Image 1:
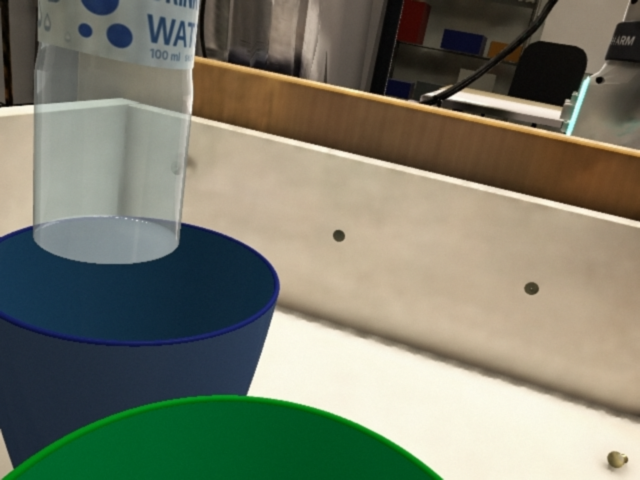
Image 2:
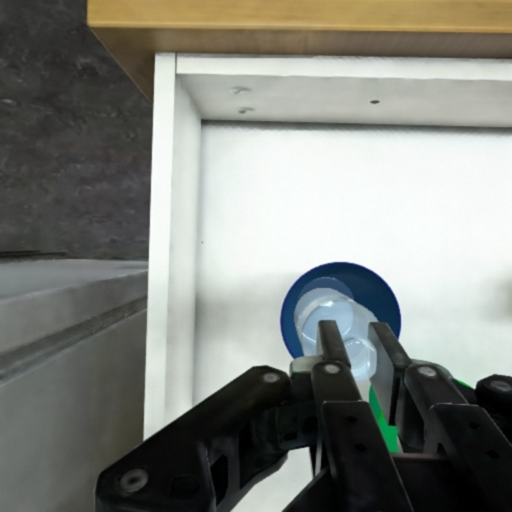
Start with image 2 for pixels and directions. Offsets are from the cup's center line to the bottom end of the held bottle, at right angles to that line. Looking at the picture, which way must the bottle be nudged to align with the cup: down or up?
Down
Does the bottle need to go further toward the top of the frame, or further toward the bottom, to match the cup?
Further toward the bottom
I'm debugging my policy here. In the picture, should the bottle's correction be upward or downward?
Downward
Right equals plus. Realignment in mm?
11.4 mm
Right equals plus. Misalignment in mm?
-11.4 mm
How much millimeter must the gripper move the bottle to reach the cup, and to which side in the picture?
11.4 mm to the right
